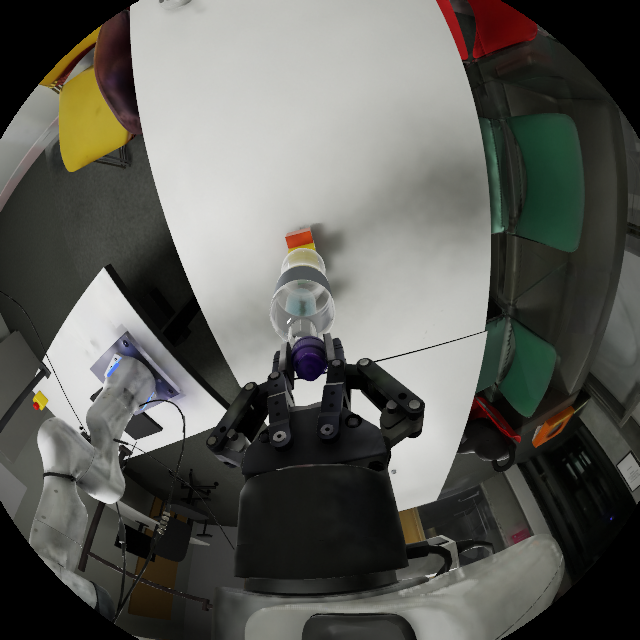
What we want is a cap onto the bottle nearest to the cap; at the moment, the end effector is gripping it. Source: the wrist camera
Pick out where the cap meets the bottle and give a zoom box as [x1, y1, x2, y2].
[250, 300, 350, 400]
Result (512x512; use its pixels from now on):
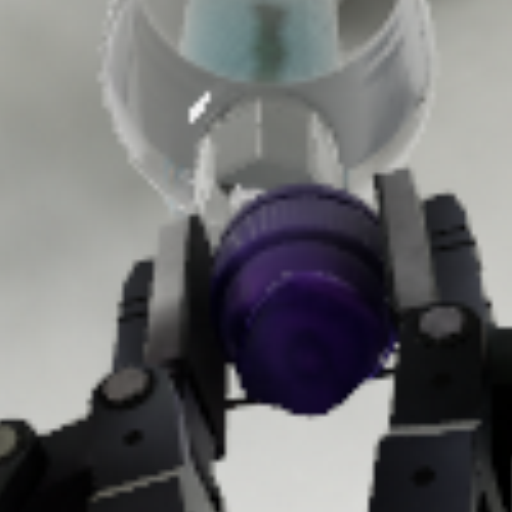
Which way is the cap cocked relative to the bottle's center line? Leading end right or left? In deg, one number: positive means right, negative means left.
2
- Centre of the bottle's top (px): [268, 219]
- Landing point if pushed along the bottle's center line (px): [307, 226]
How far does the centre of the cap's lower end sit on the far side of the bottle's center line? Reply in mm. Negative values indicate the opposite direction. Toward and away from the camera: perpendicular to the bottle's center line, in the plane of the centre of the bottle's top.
2
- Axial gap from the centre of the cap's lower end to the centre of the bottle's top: 13 mm
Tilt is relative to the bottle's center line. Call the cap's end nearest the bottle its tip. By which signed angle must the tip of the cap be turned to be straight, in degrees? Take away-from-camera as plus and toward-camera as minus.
-10°
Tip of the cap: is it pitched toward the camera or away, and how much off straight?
Away, 10°
